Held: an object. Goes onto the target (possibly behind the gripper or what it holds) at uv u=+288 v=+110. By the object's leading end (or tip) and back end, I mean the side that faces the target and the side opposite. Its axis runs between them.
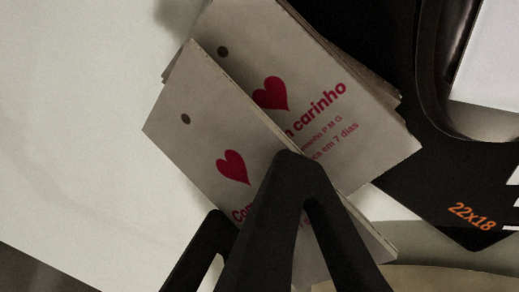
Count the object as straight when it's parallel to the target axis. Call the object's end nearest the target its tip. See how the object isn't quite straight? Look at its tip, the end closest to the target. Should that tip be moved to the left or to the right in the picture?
Left
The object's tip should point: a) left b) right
a
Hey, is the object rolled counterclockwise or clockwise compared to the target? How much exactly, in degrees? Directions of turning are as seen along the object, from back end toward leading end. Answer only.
2.6° counterclockwise
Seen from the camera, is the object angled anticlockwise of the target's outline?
Yes
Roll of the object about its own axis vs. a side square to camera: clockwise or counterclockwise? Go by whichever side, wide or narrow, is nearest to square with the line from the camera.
clockwise
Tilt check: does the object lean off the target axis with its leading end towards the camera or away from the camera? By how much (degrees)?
5.9° towards
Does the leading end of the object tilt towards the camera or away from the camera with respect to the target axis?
towards
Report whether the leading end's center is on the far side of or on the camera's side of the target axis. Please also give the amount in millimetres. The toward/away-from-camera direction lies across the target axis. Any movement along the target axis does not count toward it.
19 mm to the far side
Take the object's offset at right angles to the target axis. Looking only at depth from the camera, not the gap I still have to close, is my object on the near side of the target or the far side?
It's on the far side.
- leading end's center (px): (254,179)
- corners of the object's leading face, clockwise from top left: (192,37), (399,251), (300,283), (146,126)
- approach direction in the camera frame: [0.19, -0.53, 0.83]
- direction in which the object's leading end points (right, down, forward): [0.49, -0.49, 0.72]
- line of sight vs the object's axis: 48.8°
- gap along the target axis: 21 mm
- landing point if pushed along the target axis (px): (265,147)
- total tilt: 18.6°
